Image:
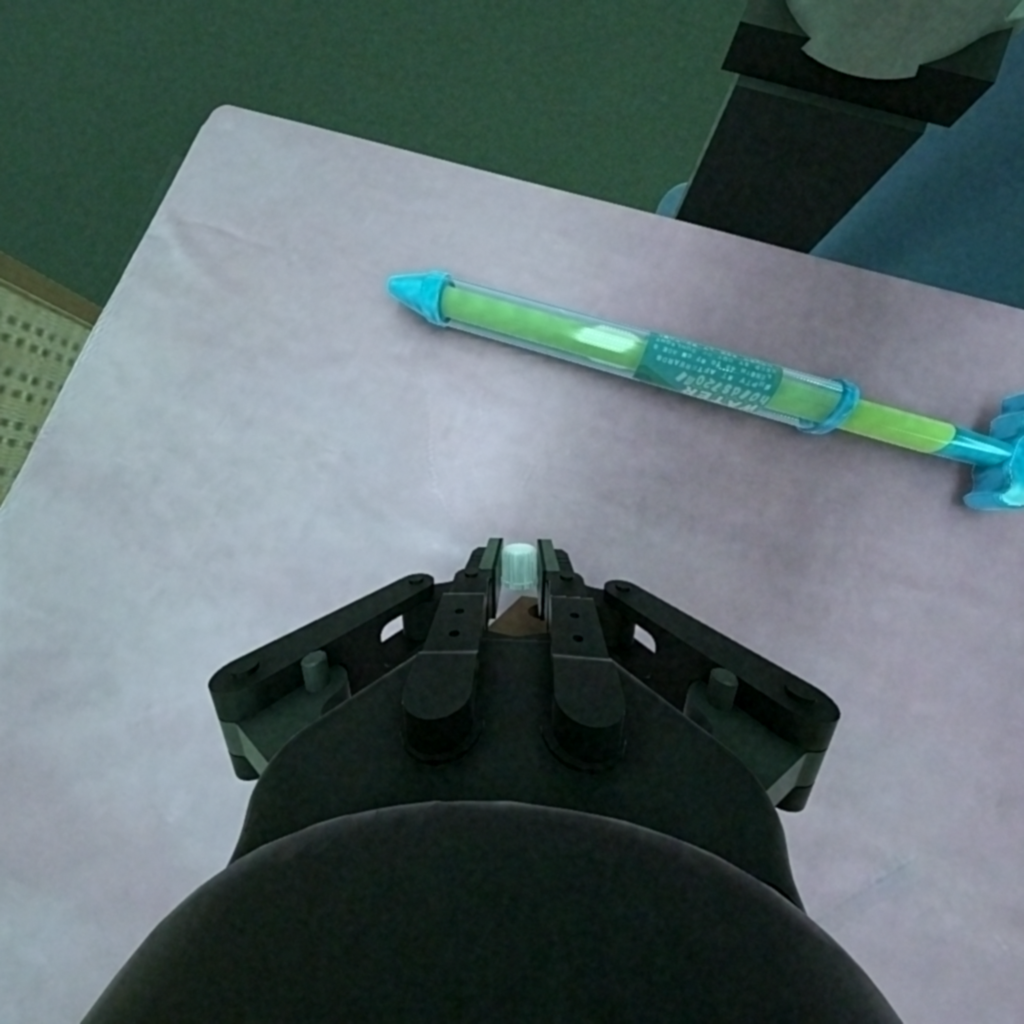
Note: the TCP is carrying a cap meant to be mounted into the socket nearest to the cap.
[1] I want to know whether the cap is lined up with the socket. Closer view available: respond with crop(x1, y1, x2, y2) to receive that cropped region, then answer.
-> crop(470, 510, 620, 660)
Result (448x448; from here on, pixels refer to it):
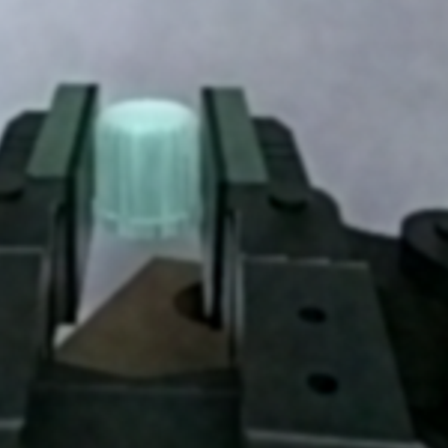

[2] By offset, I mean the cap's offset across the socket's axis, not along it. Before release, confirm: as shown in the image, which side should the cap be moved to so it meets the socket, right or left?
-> Right

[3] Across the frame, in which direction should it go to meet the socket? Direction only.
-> right

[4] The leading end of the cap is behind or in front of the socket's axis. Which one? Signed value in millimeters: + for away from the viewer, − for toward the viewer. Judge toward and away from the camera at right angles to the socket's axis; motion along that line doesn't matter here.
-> -3.3

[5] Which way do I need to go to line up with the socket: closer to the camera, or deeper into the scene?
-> Deeper into the scene.
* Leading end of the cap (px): (148, 216)
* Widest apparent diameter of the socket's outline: 114 px
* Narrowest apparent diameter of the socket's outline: 49 px
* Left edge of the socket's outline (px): (171, 302)
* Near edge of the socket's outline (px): (231, 327)
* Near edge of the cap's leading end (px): (146, 239)
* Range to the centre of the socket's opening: 16.0 cm
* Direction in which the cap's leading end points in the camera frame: [0.02, 0.98, 0.18]
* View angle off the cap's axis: 67°

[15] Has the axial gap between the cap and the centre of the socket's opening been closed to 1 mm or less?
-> No
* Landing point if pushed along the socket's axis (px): (152, 311)
